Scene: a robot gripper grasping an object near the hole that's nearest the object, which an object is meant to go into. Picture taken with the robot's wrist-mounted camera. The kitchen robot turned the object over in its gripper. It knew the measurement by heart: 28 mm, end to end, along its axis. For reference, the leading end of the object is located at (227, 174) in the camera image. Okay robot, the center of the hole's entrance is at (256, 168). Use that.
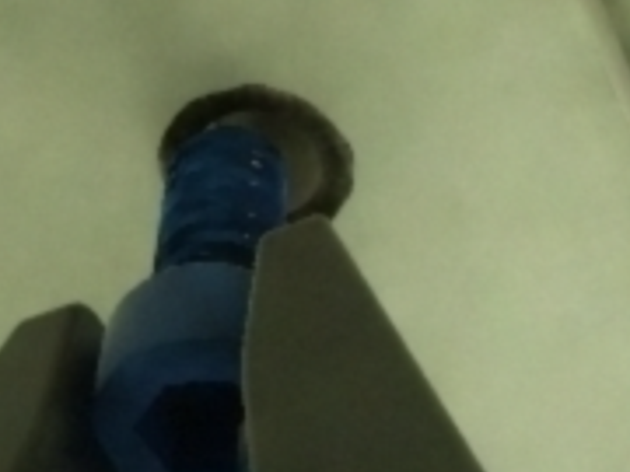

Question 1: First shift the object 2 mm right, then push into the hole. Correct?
No. Tilt the object's tail end 4.4° left, pivoting on its leading end. Then make that move, and push it straight in.

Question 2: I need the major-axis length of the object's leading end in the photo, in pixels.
121

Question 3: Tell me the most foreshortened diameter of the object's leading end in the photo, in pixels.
103

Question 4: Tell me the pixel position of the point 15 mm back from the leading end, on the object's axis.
(214, 301)

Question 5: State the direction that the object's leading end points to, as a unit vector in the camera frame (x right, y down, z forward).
[-0.01, -0.51, 0.86]

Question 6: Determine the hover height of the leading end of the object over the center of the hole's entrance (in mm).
1

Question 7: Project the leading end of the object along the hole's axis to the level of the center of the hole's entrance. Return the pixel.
(230, 164)

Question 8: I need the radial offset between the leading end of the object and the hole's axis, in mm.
2
